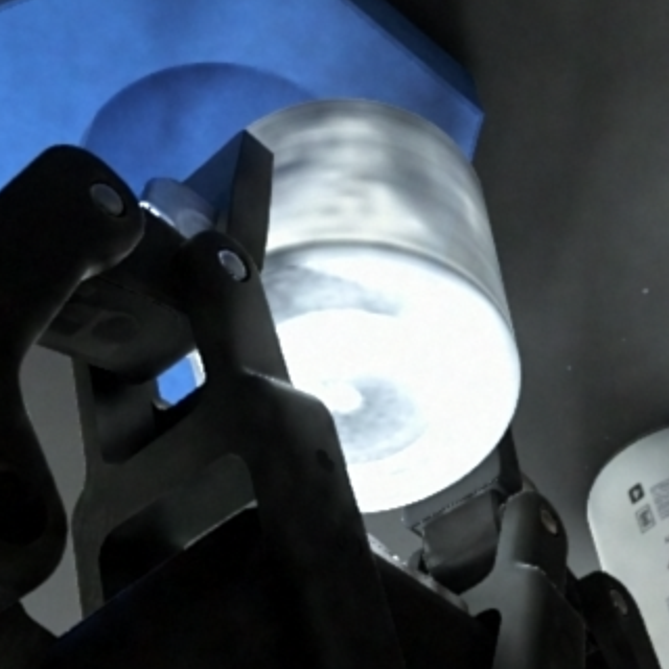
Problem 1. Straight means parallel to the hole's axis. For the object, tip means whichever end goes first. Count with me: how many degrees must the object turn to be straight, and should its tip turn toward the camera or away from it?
3 degrees, away from the camera.
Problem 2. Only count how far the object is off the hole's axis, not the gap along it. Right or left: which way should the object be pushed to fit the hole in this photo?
It should be pushed to the left.
